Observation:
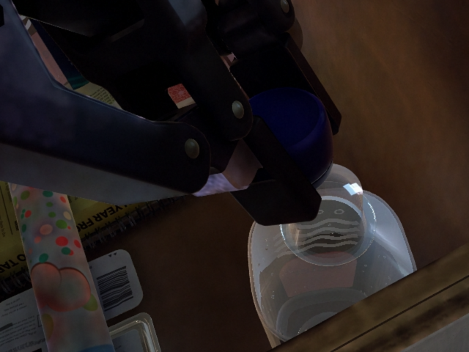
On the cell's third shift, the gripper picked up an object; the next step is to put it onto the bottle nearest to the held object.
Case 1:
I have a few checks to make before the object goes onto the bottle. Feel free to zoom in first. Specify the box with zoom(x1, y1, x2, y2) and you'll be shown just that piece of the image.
zoom(170, 20, 410, 260)
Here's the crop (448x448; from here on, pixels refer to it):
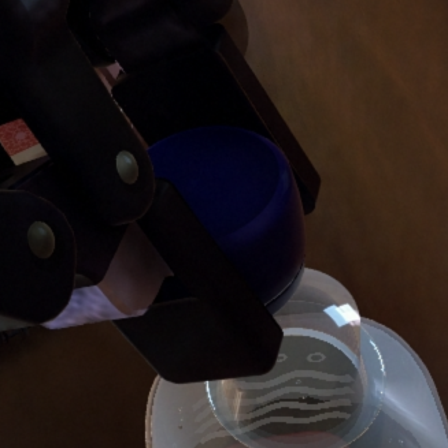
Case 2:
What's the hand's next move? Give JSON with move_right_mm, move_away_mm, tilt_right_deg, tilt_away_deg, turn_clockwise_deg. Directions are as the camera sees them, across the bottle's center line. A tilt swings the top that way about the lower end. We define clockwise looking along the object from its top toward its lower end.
{"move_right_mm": 10.9, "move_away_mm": -8.9, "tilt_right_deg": 5, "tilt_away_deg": -4, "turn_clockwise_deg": 0}
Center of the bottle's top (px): [291, 320]
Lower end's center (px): [222, 271]
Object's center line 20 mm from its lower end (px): [199, 190]
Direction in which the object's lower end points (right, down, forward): [0.27, 0.62, 0.74]
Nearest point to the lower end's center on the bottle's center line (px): [290, 308]
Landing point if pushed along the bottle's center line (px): [224, 284]
